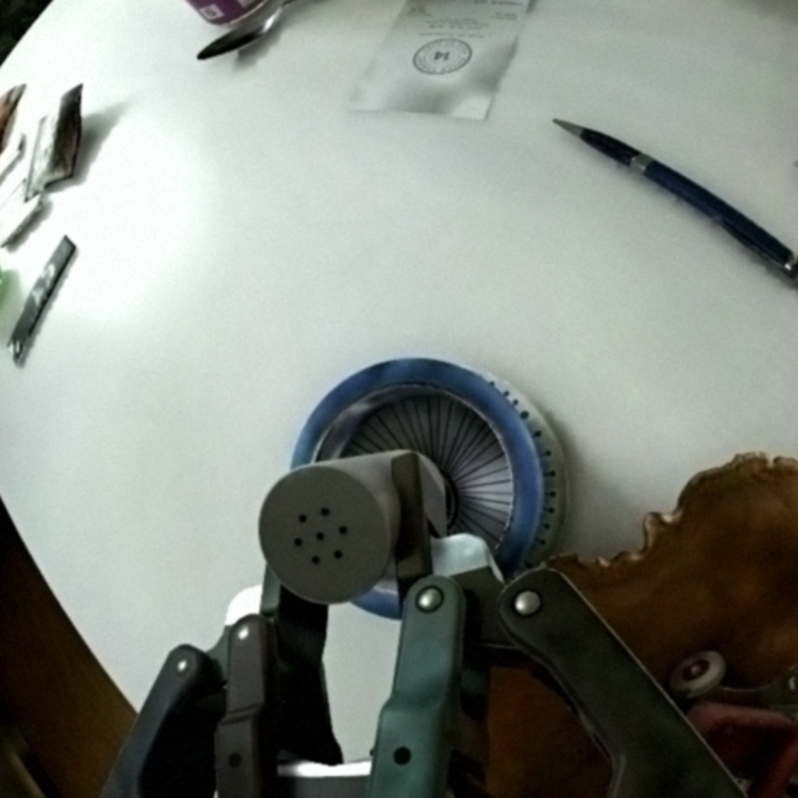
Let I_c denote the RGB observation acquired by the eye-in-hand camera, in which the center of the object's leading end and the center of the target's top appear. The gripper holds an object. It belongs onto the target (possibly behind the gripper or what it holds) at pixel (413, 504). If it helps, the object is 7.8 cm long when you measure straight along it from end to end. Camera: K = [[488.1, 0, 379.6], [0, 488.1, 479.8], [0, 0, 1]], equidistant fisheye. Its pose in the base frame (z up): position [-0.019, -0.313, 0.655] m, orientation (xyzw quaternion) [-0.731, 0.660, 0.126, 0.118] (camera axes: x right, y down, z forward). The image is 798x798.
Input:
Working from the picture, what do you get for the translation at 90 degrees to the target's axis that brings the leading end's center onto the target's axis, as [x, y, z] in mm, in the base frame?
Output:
[-4.2, -2.3, 0.0]
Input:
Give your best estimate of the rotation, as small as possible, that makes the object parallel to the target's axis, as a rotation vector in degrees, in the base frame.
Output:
[-5, 5, 0]
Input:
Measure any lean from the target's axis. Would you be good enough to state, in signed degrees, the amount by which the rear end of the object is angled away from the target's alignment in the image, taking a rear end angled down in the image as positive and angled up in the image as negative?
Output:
+6°
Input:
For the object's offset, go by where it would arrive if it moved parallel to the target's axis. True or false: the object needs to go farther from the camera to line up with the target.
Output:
False
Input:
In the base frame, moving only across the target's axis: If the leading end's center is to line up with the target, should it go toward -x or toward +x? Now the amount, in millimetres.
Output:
-x, 4 mm
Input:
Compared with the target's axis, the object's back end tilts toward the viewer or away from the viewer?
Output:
Toward
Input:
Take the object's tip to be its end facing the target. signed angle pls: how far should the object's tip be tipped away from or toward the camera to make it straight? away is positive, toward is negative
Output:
-3°
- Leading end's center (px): [402, 492]
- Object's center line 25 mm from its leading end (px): [385, 502]
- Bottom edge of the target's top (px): [417, 543]
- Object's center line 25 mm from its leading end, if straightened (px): [379, 494]
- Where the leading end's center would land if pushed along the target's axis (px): [408, 492]
